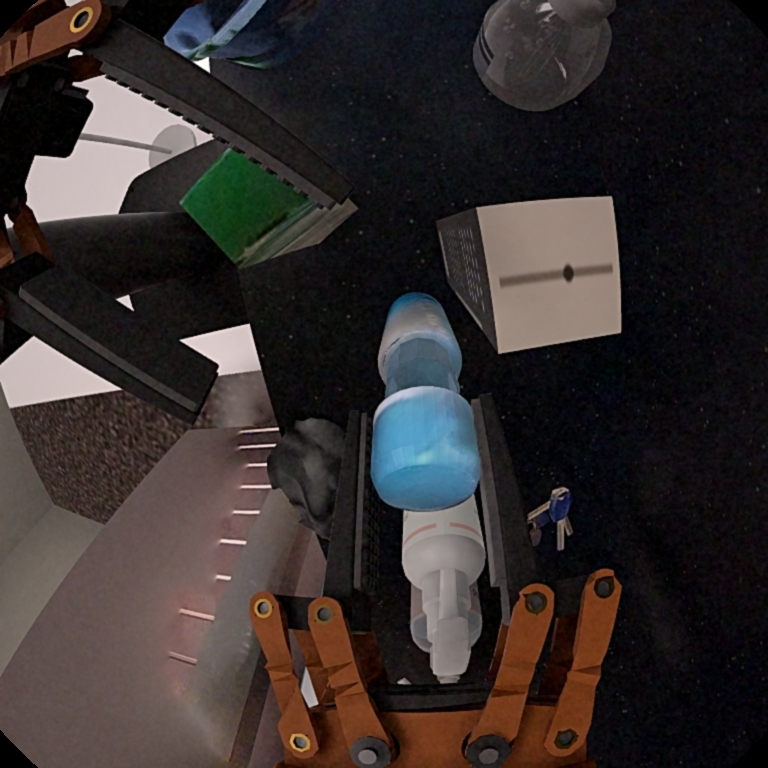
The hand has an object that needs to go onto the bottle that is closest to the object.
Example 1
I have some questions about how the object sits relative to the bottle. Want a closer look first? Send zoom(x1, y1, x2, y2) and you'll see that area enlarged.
zoom(330, 340, 580, 590)
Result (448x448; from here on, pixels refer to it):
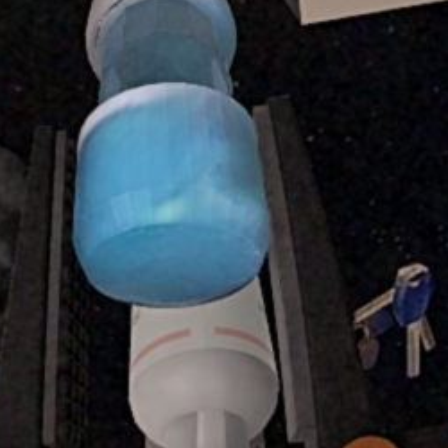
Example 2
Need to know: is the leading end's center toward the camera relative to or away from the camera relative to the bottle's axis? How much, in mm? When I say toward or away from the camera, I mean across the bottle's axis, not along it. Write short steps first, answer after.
Leading end at (167, 147), bottle at (165, 95)
Gap along the axis ≈ 20.2 mm
Pushed straight on, it lands at (165, 105)
Its miss has a component of 9.1 px away from the camera
Scale that way ≈ 3.69 px/mm
Offset = 9.1 / 3.69 = 2.5 mm
So: 2.5 mm away
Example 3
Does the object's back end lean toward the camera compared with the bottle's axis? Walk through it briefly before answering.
If it were straight, the object would be seen about 31° from end-on
It's seen about 50° from end-on
Its back end leans 50 - 31 = 19° away from the camera, so its leading end points toward the camera
So: No
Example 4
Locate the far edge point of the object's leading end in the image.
(171, 199)
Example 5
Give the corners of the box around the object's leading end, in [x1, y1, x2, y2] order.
[78, 83, 256, 199]
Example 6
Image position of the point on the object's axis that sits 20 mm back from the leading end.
(171, 225)
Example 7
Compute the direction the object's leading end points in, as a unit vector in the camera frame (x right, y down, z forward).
[0.03, -0.69, 0.72]
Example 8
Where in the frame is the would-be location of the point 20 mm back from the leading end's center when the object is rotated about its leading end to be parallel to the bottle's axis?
(171, 201)
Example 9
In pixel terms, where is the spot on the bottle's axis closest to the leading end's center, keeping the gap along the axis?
(168, 137)
